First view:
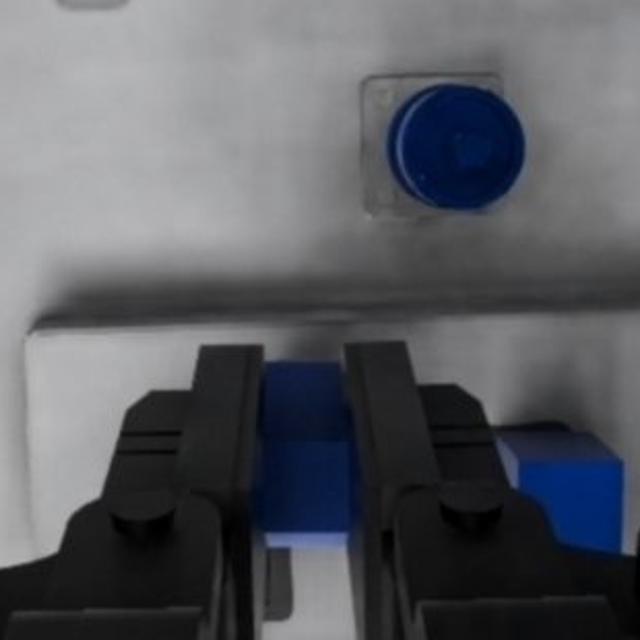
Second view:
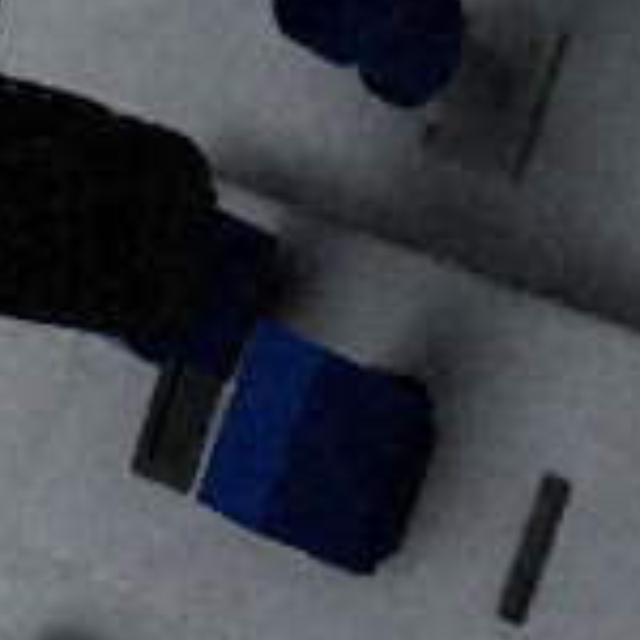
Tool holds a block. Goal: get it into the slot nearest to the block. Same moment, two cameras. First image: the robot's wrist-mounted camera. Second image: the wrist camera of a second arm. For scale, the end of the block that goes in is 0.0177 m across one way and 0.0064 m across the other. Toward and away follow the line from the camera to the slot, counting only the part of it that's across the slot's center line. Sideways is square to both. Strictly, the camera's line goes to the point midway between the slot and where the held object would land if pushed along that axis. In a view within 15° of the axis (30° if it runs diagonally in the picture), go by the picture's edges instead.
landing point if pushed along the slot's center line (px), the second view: [257, 312]
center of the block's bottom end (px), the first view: [303, 433]
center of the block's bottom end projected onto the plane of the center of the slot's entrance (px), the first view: [302, 428]
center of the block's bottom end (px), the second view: [239, 304]
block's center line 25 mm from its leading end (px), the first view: [305, 485]
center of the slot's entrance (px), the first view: [238, 526]
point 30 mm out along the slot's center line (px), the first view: [235, 607]
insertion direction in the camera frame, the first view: [-0.06, -0.05, 1.00]
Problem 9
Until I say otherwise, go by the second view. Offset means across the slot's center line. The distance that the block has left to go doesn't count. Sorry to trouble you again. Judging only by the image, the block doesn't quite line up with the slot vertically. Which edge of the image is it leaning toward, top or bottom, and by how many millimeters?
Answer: Top, 11.6 mm
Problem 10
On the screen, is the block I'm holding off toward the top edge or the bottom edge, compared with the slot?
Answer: top
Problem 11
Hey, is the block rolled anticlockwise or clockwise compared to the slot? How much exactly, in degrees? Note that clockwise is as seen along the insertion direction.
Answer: clockwise, 1°
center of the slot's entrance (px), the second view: [187, 389]
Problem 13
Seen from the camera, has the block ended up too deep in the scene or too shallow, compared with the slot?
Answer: Too shallow
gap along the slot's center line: 2.5 mm
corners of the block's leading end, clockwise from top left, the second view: [248, 223], [279, 237], [230, 384], [200, 369]
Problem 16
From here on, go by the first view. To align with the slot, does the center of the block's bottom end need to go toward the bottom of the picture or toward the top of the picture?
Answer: down
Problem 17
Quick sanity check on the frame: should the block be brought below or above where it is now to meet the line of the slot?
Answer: Below
